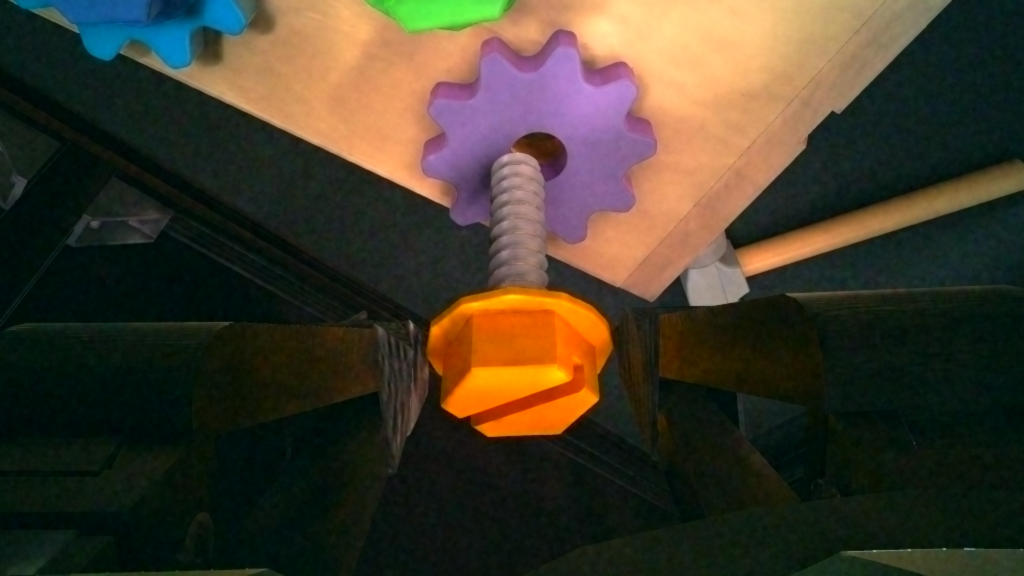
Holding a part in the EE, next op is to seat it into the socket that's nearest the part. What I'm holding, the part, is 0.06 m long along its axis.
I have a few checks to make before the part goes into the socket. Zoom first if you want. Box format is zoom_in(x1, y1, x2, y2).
zoom_in(400, 70, 630, 300)
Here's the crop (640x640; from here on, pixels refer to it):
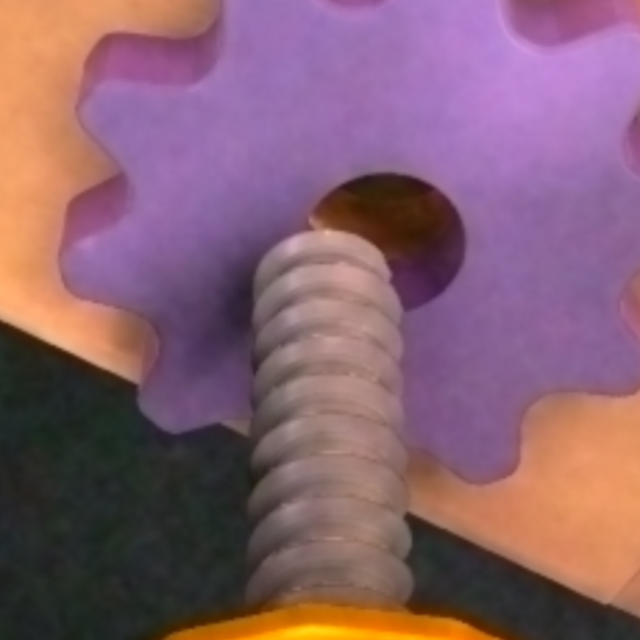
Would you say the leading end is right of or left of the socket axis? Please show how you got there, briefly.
Leading end at (322, 275), socket at (384, 246)
Gap along the axis ≈ 4.3 mm
Pushed straight in, it lands at (321, 247)
Its miss has a component of 62.3 px left
Scale that way ≈ 12.16 px/mm
Offset = 62.3 / 12.16 = 5.1 mm
Answer: left
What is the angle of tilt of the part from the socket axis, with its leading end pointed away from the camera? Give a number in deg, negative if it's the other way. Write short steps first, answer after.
Leading end at (322, 275)
30 mm back along its center line: (323, 561)
If it were straight, that would be at (325, 509)
The difference has a component of 55.6 px farther from the camera
At about 10.99 px/mm, that's 55.6 / 10.99 = 5.1 mm
Its tail end leans asin(5.1 / 30) = 10° that way, so its leading end points closer to the camera
Answer: -10
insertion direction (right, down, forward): [0.00, -0.67, 0.75]
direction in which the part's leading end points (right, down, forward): [0.00, -0.78, 0.62]
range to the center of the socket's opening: 16.3 cm
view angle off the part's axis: 42 degrees
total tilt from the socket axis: 10 degrees
